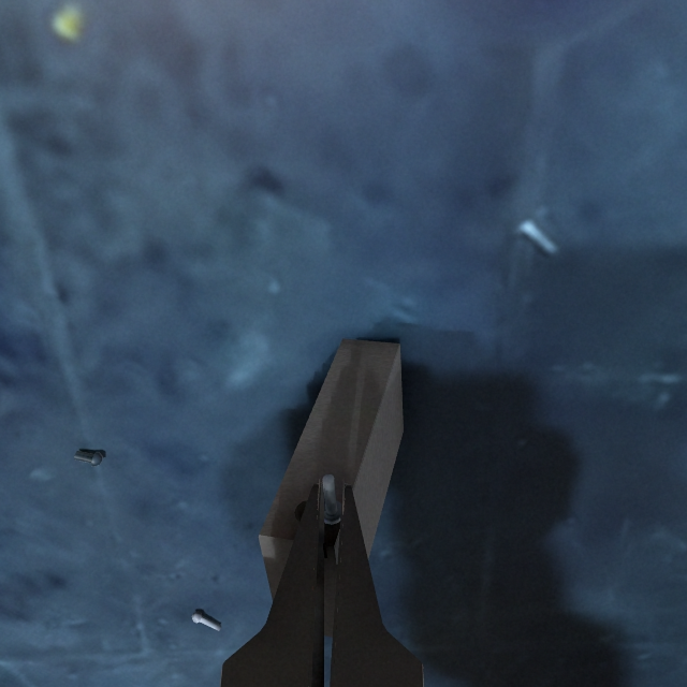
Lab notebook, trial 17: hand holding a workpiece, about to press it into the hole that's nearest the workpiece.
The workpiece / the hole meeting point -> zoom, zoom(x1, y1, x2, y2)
zoom(270, 440, 400, 570)
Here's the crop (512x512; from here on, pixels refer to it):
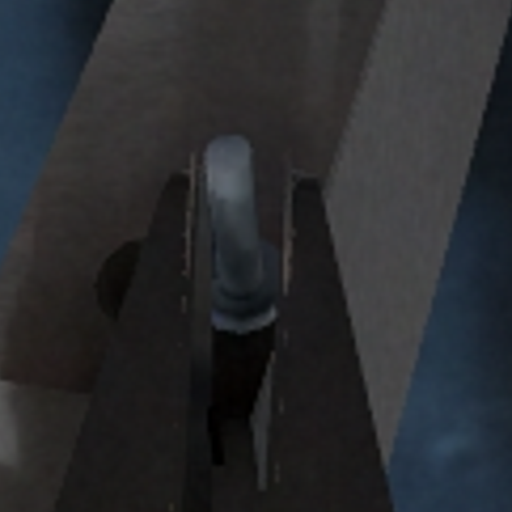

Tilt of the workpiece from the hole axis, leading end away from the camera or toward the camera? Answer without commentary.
Away

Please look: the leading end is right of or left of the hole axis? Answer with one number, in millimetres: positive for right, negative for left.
4.0

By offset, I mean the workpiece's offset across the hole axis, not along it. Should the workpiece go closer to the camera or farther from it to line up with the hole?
Farther

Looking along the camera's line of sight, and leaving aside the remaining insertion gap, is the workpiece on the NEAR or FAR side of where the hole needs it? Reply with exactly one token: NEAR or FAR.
NEAR
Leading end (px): [245, 306]
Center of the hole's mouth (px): [155, 282]
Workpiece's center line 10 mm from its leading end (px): [229, 173]
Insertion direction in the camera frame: [0.08, 0.80, 0.59]
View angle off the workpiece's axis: 36°
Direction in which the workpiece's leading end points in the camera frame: [0.06, 0.75, 0.66]

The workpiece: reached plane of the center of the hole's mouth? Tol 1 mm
Yes
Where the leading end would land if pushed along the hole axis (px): [246, 318]
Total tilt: 5°
